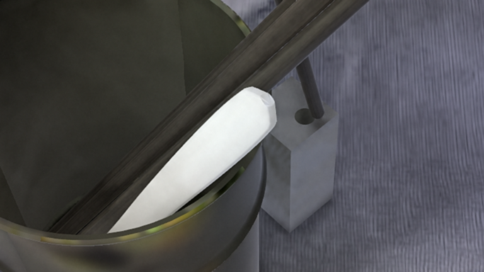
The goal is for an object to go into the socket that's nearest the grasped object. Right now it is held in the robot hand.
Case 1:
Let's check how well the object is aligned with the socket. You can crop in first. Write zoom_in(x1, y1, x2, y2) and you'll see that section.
zoom_in(260, 60, 360, 160)
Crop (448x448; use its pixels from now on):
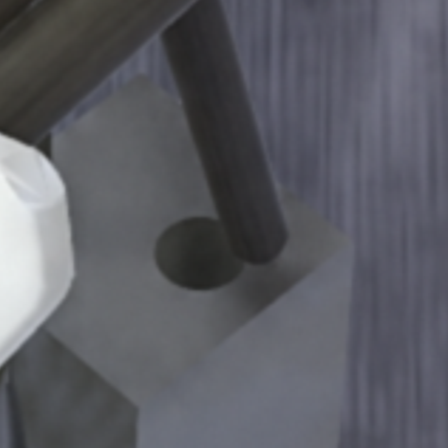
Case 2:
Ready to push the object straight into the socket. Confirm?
No. Tilt the object's top 12 deg to the right, pivoting on its bottom. Shift the object 4.2 mm to the left. Then push it straight in.
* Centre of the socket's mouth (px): [200, 253]
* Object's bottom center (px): [261, 247]
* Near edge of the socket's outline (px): [198, 290]
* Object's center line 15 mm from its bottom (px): [222, 119]
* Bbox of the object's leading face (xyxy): [229, 221, 292, 274]
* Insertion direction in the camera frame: [0.03, 0.58, 0.81]
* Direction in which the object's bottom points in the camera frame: [0.23, 0.56, 0.79]
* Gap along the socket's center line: 1.0 mm
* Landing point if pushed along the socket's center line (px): [260, 256]
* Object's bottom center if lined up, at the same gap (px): [200, 244]
